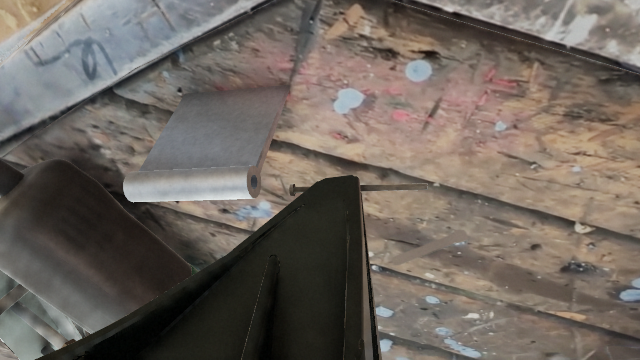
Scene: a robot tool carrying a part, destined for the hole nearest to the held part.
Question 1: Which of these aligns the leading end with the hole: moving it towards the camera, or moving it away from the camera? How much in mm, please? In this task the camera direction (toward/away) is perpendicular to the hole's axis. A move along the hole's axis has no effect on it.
Away, 3 mm

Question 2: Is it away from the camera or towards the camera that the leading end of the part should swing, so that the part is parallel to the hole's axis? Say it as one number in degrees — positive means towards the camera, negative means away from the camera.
-6

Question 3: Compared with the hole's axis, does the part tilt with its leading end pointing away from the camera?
No

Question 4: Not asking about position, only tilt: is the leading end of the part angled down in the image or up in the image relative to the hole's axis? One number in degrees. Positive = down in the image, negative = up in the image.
-1

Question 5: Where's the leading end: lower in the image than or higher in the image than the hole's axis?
Lower

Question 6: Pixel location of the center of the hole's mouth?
[254, 181]

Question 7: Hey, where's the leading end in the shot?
[291, 190]

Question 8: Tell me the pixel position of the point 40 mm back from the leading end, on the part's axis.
[421, 186]

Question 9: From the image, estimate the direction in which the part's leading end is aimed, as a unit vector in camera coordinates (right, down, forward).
[-0.97, 0.03, 0.23]

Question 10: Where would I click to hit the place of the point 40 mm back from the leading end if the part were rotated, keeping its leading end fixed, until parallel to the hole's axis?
[420, 185]

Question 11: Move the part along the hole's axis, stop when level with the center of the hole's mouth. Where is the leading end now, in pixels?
[250, 191]

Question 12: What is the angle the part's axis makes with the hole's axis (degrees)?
6°
